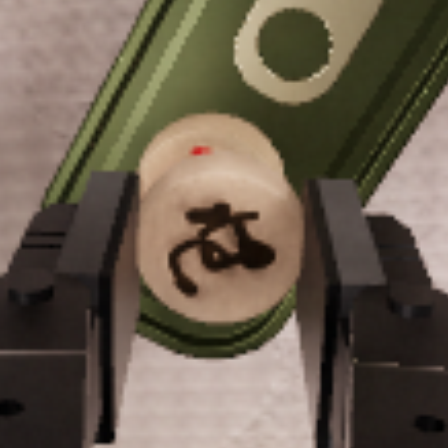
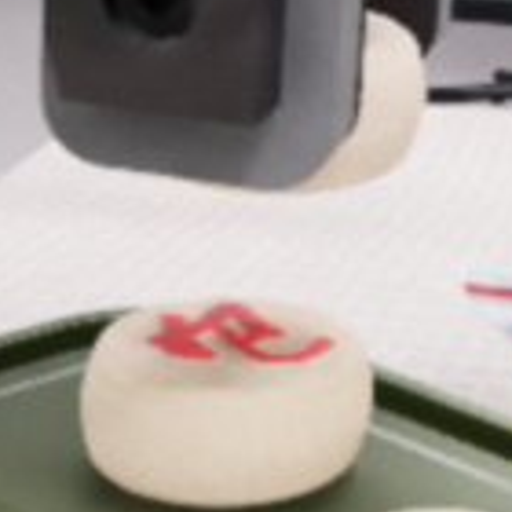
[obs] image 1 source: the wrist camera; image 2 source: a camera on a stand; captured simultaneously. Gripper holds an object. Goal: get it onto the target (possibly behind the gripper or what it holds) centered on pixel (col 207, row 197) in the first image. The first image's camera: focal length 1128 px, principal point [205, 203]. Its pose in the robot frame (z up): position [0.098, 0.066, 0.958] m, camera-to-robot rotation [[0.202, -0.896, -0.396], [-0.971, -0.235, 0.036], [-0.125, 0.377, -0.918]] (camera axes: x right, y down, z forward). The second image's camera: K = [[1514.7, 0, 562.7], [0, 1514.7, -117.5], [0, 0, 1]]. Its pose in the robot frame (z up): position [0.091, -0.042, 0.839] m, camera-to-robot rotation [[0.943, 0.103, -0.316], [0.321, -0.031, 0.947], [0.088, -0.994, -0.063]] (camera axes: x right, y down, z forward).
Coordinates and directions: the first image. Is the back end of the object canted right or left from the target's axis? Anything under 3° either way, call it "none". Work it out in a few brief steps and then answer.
Leading end at [220, 224]
10 mm back along its center line: [219, 251]
If it were straight, that would be at [212, 252]
The difference has a component of 7.0 px right
At about 7.22 px/mm, that's 7.0 / 7.22 = 1.0 mm
Its back end leans asin(1.0 / 10) = 6° that way, so its leading end points left
Answer: right

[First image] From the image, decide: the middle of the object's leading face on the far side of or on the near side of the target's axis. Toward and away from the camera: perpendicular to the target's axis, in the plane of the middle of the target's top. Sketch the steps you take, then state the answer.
The first image: leading end at [220, 224], target at [207, 197]
The second image: leading end at [271, 146], target at [234, 336]
Let g be the gap along the axis, d the offset away from the first image's camera, and s the offset to the right in the first image
s ≈ 3.2 mm
In the first image it looks 3.2 mm out along the axis: 0.39 g + 0.92 d - 0.02 s = 3.2
In the second image it looks 15.3 mm out along the axis: 0.93 g + 0.2 d - 0.3 s = 15.3
Solving: g = 18.4 mm, d = -4.3 mm
Answer: near side

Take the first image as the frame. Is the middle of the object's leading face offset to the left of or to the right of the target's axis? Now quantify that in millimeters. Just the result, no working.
3.2 mm right
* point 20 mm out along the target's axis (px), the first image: [190, 247]
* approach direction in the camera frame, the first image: [0.13, -0.38, 0.92]
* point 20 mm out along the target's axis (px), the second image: [251, 111]
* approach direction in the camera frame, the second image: [-0.09, 0.99, 0.06]
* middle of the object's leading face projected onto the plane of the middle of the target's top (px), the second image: [254, 359]
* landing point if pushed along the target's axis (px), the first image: [233, 180]
